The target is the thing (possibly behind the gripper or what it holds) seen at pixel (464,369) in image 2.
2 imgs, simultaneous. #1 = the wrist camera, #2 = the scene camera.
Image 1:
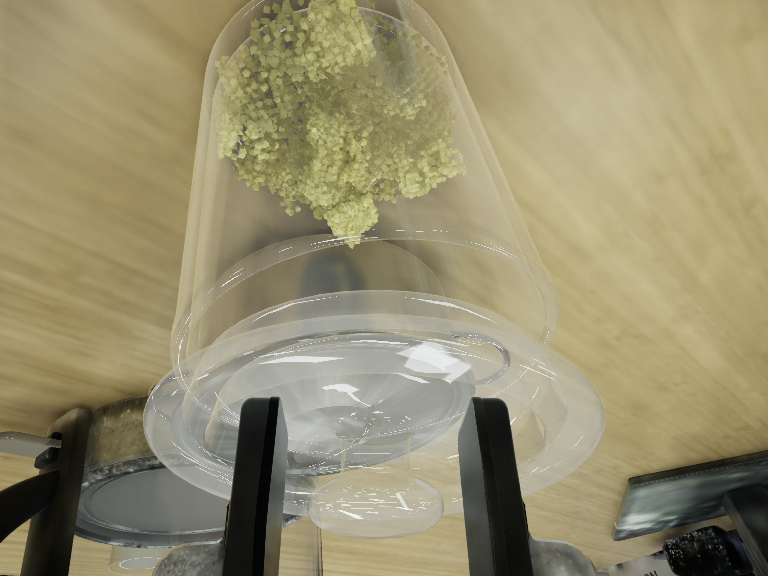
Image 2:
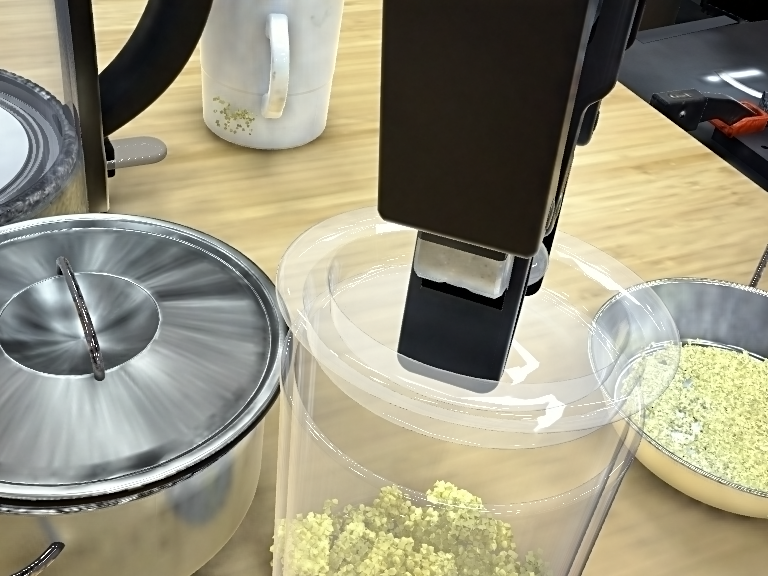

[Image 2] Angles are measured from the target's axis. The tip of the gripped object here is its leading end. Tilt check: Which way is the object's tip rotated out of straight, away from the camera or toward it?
The tip is rotated 7° toward the camera.
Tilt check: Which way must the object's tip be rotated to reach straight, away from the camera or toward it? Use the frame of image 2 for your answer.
The tip must be rotated 7° away from the camera.
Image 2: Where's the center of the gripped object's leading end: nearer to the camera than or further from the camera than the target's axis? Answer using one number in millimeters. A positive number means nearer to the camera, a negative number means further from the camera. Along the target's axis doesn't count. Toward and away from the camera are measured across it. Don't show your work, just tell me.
0.0
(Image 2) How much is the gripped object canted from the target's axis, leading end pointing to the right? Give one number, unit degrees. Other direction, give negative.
0
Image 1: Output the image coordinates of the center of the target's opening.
[371, 361]
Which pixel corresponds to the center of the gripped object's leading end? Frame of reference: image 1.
[375, 387]
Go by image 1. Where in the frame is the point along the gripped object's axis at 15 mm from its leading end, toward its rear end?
[375, 453]
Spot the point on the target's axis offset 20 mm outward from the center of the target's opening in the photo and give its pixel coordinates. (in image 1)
[384, 445]
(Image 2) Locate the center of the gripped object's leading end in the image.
[467, 348]
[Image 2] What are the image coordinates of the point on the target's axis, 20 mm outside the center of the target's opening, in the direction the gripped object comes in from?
[479, 303]
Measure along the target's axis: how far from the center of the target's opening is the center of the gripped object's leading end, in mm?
6.4 mm
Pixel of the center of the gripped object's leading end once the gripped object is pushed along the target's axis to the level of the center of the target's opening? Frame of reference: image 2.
[462, 368]
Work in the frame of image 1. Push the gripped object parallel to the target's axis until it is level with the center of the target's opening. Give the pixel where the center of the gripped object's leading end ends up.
[371, 362]
